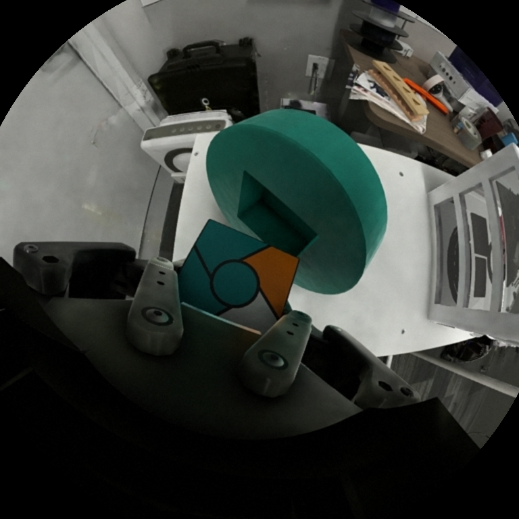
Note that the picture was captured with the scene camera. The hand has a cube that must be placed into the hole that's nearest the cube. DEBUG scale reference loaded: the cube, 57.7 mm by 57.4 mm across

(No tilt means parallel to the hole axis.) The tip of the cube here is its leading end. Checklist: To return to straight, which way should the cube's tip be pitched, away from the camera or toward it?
The tip should be pitched 9° toward the camera.
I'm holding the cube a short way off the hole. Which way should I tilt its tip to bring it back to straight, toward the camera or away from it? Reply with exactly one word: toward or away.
toward
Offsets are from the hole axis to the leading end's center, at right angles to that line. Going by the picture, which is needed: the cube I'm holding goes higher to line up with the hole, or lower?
higher
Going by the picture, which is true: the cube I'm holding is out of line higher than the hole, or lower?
lower
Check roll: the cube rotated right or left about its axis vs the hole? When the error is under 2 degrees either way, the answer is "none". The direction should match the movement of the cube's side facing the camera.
none
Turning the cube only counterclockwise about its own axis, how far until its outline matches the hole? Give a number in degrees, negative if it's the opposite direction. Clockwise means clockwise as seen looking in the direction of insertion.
+1
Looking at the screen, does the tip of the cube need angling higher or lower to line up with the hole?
Lower
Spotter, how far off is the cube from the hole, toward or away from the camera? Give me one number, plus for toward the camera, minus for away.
-3 mm
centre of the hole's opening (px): [269, 224]
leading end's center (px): [246, 256]
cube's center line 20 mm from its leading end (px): [235, 281]
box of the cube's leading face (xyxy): [209, 217, 301, 283]
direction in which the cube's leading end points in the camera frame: [0.34, -0.84, 0.42]
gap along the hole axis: 28 mm
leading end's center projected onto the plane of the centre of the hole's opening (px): [273, 231]
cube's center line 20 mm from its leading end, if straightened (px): [225, 275]
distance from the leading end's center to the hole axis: 7 mm
